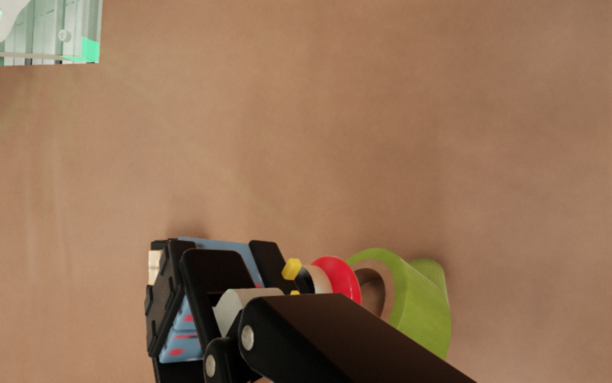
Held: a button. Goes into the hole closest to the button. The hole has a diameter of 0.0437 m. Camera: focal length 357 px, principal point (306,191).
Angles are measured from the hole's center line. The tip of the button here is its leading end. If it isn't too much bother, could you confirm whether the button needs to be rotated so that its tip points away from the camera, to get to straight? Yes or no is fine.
No

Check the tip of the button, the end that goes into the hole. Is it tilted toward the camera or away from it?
Away from it
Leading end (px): (336,299)
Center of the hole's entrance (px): (350,308)
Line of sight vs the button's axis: 50°
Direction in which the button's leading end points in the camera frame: [0.82, 0.17, 0.55]
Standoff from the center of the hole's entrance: 9.3 mm
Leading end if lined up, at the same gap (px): (336,299)
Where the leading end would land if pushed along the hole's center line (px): (350,308)
